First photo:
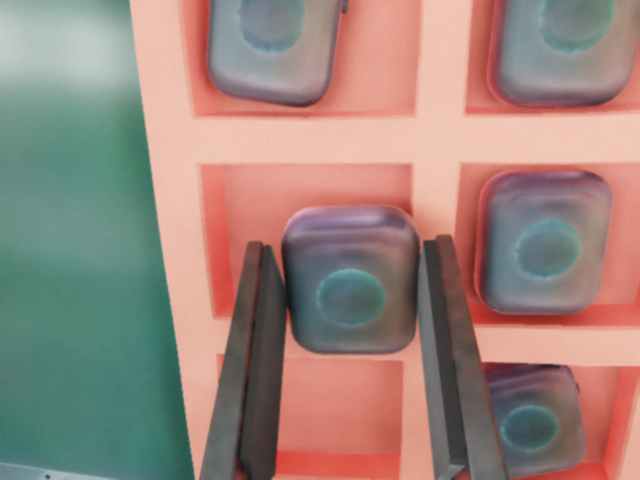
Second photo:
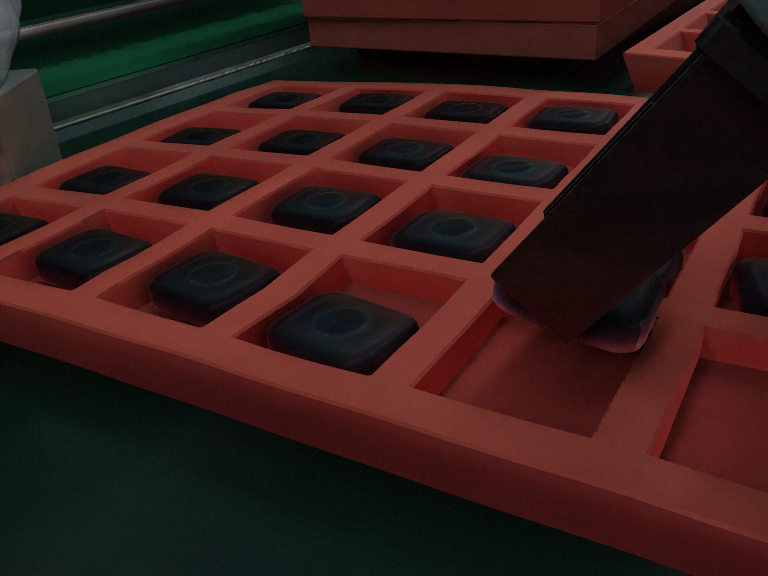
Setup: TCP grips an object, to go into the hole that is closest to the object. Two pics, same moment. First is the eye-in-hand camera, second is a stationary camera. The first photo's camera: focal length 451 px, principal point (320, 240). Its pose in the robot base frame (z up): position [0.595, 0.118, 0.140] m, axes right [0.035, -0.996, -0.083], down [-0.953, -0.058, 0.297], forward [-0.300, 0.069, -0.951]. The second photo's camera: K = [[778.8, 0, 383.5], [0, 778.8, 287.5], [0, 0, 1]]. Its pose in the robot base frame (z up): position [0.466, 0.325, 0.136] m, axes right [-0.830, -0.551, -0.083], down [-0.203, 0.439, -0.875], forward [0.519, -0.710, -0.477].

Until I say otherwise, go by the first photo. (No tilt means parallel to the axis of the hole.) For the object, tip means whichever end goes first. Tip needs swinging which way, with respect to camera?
Away from the camera.

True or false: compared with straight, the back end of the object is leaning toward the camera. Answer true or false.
false

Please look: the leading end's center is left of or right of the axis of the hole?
Right

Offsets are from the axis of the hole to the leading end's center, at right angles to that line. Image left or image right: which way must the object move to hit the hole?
Image left

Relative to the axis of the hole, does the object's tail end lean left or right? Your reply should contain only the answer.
Right

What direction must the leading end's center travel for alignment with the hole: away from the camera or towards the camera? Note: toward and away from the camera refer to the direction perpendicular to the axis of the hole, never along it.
Towards

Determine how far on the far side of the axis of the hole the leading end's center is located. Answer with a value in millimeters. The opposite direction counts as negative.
2.5
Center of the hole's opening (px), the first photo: (306, 247)
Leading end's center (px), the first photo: (351, 274)
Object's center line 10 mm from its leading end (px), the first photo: (351, 293)
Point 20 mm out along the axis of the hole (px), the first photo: (299, 269)
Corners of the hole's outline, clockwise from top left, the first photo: (199, 163), (415, 163), (406, 325), (213, 319)
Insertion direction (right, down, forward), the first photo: [0.08, -0.30, 0.95]
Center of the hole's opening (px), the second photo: (541, 350)
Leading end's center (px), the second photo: (574, 304)
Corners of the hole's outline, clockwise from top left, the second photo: (502, 286), (658, 316), (593, 438), (411, 387)
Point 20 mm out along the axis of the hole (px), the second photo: (541, 295)
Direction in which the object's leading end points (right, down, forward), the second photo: [-0.09, 0.82, 0.56]
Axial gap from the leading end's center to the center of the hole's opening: 10.1 mm
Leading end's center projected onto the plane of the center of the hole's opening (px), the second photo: (573, 330)
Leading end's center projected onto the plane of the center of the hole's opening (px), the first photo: (352, 263)

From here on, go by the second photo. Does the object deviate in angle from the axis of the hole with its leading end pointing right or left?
Left
